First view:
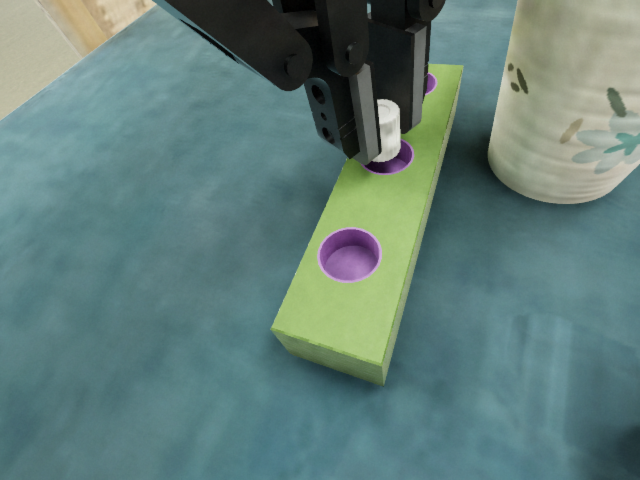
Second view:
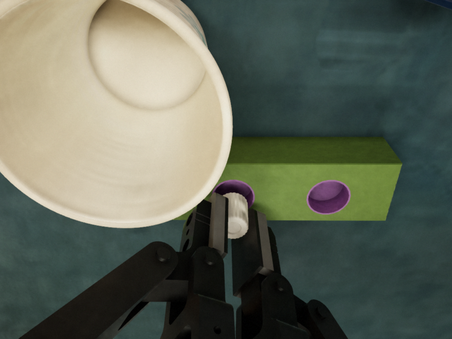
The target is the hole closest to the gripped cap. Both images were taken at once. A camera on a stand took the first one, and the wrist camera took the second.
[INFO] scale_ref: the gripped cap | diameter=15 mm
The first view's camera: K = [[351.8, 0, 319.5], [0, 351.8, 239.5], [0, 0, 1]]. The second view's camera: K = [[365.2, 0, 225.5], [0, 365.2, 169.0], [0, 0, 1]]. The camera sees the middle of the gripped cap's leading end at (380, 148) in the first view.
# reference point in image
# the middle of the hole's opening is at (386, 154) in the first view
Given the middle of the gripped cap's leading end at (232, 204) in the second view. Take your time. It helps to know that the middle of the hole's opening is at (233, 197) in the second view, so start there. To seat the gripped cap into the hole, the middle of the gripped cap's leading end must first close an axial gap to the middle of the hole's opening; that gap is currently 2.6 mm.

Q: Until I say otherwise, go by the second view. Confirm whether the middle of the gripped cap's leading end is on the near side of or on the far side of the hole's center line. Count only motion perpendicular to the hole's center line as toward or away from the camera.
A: Far side
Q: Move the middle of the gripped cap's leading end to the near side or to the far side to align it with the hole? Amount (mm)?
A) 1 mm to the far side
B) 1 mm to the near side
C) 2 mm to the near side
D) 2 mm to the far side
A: C
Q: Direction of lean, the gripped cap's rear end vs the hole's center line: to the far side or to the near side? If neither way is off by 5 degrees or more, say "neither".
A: neither
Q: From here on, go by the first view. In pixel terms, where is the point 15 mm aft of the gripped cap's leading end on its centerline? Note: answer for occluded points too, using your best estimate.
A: (379, 117)
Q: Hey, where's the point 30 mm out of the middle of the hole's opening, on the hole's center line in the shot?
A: (385, 87)
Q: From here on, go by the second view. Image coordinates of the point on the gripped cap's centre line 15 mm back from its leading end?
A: (233, 224)
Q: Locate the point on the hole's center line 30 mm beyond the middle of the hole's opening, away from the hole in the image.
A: (233, 239)
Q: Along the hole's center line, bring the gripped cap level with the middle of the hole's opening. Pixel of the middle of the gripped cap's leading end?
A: (232, 200)
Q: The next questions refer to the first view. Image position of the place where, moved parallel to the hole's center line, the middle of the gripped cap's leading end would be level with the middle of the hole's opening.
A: (381, 153)
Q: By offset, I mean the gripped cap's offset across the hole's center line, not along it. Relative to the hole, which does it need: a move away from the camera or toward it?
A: toward
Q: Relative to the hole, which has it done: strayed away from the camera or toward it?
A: away
